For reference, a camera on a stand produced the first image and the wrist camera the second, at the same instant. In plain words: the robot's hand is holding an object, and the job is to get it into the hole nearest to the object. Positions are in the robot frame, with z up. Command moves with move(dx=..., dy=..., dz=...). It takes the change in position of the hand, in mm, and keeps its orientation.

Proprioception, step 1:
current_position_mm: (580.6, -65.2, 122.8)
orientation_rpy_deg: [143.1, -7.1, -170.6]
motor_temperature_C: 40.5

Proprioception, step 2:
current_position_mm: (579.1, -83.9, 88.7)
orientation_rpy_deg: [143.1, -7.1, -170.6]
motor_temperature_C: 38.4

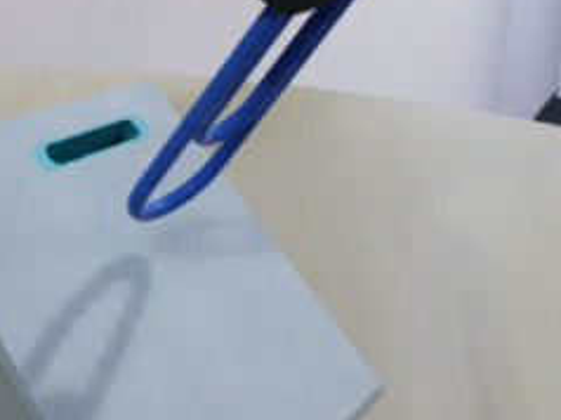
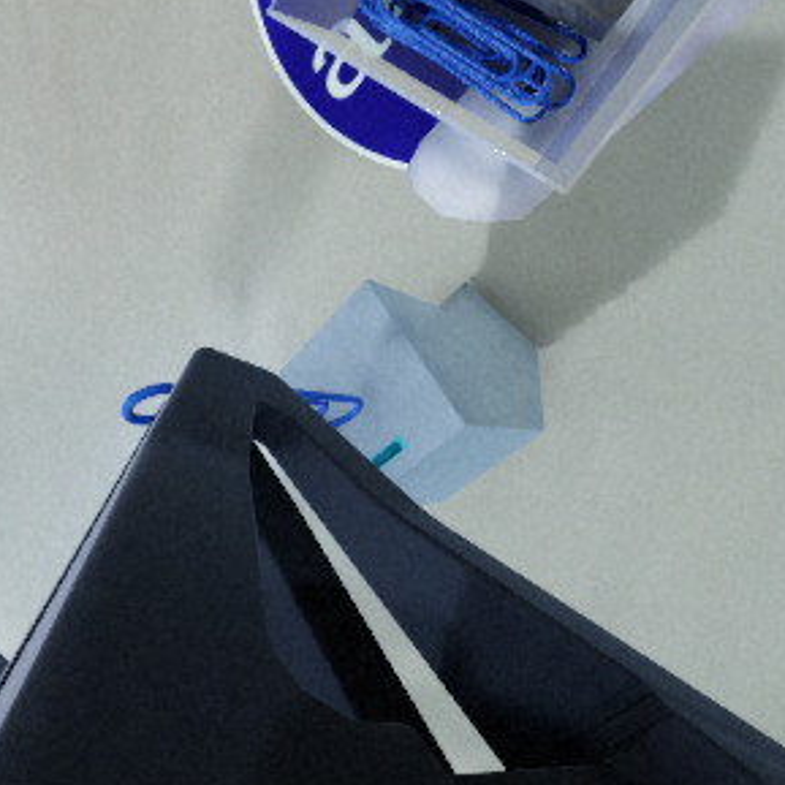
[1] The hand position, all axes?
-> (579.1, -83.9, 88.7)

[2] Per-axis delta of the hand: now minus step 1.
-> (-1.5, -18.7, -34.1)
